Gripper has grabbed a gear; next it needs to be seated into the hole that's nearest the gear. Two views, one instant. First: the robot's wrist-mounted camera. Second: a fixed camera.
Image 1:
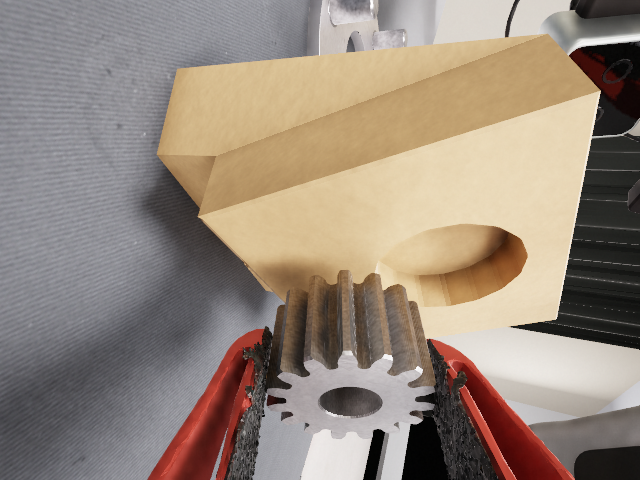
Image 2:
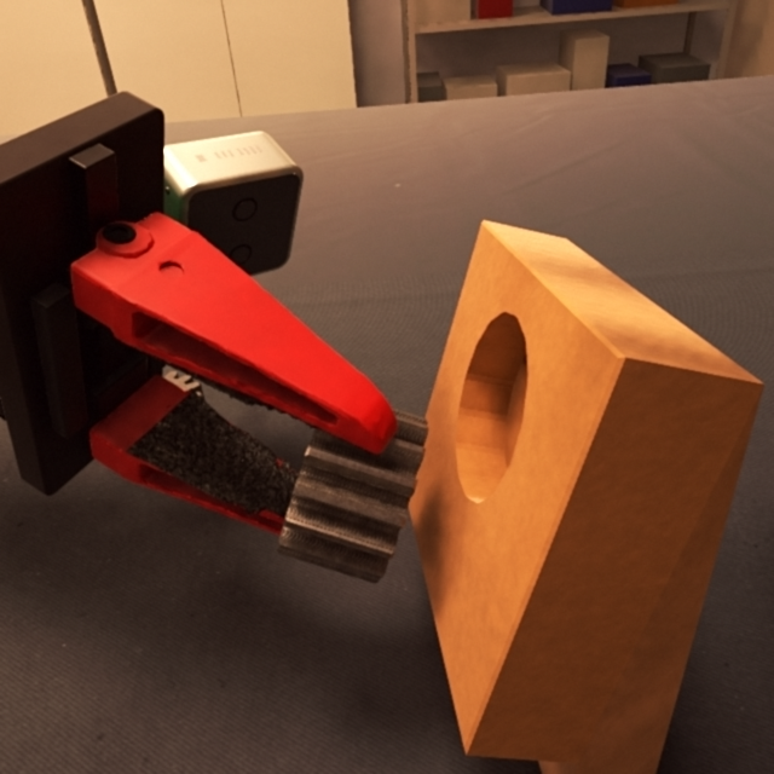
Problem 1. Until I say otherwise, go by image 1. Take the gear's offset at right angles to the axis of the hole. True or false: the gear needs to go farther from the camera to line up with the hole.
False

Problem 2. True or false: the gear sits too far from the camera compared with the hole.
True

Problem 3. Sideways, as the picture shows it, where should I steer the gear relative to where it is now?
Further right

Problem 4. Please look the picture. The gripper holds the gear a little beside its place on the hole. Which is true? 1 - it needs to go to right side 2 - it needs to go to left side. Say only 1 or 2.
1

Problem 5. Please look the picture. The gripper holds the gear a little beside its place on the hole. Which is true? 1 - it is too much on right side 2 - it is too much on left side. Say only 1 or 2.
2

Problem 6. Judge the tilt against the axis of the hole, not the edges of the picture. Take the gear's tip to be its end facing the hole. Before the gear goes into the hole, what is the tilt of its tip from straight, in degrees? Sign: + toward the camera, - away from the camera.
-12°

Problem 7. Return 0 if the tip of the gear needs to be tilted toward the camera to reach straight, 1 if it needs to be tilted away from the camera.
0

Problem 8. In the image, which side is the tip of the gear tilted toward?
Left

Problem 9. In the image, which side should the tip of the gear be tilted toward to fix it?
Right
